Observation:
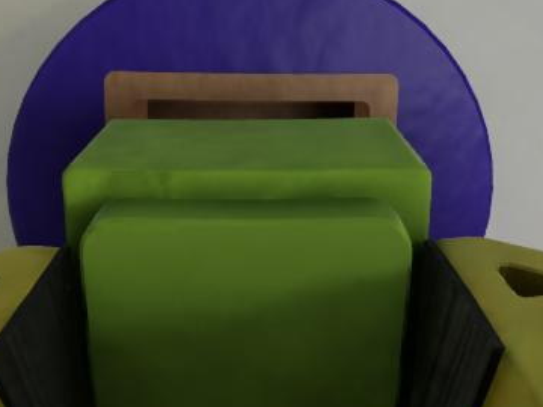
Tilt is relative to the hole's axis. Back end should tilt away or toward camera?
away
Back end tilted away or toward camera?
toward
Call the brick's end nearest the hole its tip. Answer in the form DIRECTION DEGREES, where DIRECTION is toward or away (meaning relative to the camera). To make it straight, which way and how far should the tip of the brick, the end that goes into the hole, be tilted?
toward 3
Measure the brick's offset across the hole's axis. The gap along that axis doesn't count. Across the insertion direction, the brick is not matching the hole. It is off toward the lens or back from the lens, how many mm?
Toward the lens, 4.0 mm.
